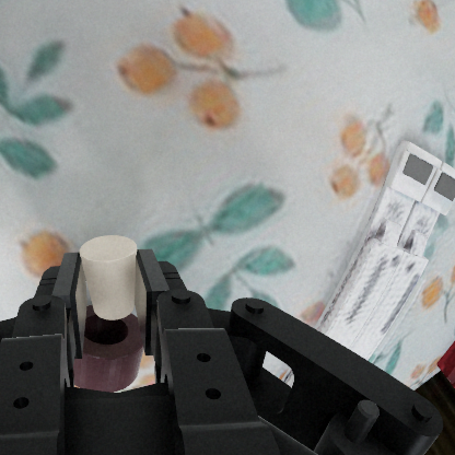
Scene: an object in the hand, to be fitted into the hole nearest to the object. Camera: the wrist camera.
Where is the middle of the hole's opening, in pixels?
x=104, y=328
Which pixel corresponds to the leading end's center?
x=113, y=307
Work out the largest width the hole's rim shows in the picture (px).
48 px
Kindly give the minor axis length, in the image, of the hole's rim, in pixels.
30 px
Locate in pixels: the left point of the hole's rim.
x=80, y=325
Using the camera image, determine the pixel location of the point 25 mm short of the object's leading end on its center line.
x=108, y=251
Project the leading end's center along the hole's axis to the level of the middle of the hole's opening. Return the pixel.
x=111, y=327
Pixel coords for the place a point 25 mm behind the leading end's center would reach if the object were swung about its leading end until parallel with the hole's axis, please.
x=121, y=250
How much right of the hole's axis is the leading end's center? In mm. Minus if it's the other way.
2.6
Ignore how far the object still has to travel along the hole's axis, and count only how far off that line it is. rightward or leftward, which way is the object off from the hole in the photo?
rightward
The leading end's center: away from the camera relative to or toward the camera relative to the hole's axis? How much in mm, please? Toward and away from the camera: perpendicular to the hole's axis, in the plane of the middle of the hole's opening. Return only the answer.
Away, 1.3 mm
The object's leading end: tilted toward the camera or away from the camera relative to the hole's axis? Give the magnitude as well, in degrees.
Away, 3°
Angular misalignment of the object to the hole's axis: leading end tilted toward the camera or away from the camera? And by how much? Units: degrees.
Away, 3°
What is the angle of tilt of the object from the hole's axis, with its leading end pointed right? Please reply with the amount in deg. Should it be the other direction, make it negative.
11
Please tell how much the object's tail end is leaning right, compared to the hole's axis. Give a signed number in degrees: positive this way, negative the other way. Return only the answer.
-11
